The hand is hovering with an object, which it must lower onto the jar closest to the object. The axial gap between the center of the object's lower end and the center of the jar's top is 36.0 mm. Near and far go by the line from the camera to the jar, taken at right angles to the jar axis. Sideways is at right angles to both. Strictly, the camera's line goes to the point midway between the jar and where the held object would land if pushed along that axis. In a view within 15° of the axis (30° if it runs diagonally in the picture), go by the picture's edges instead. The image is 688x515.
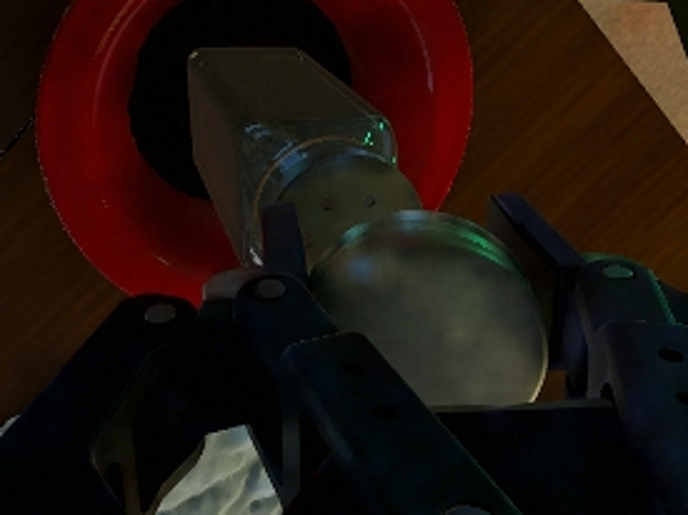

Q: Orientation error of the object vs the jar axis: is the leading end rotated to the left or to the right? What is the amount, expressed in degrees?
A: right, 11°
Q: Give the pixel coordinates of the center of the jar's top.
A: [348, 238]
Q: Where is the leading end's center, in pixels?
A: [417, 319]
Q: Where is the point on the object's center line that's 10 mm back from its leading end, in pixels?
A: [429, 349]
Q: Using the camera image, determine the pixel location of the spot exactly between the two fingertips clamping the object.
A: [387, 234]
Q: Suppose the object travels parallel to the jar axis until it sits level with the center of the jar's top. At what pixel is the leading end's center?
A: [347, 239]
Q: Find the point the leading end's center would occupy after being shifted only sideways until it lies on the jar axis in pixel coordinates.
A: [418, 318]
